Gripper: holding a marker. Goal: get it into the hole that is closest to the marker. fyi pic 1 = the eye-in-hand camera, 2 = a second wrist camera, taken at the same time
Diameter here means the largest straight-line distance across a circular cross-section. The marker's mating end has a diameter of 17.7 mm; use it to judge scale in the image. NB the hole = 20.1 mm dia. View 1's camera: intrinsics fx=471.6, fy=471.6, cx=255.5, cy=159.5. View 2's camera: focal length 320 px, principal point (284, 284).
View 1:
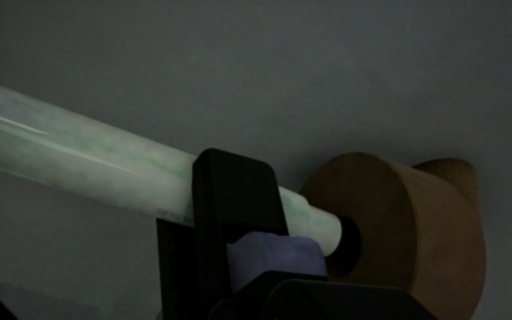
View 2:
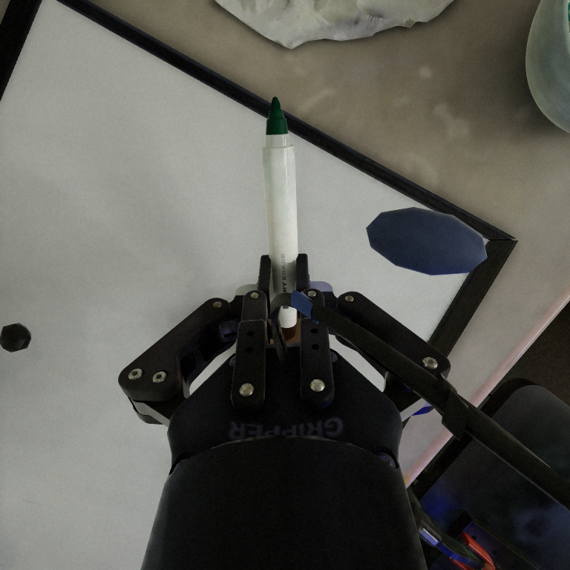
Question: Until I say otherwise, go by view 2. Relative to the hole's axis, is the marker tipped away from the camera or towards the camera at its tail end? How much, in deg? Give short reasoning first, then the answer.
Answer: Leading end at (286, 323)
50 mm back along its center line: (283, 255)
If it were straight, that would be at (283, 259)
The difference has a component of 4.4 px away from the camera
At about 0.81 px/mm, that's 4.4 / 0.81 = 5.4 mm
Its tail end leans asin(5.4 / 50) = 6° that way, so its leading end points towards the camera
Final answer: Away, 6°
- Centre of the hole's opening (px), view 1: (337, 246)
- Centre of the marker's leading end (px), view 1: (328, 235)
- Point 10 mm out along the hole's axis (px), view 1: (313, 241)
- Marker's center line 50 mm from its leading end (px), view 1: (178, 187)
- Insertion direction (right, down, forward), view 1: [0.83, 0.24, 0.51]
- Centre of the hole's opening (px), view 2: (281, 331)
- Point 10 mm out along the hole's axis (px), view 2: (281, 320)
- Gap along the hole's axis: 7.0 mm
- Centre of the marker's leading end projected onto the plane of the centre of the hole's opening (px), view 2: (287, 330)
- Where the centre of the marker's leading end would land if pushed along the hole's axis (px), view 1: (345, 239)
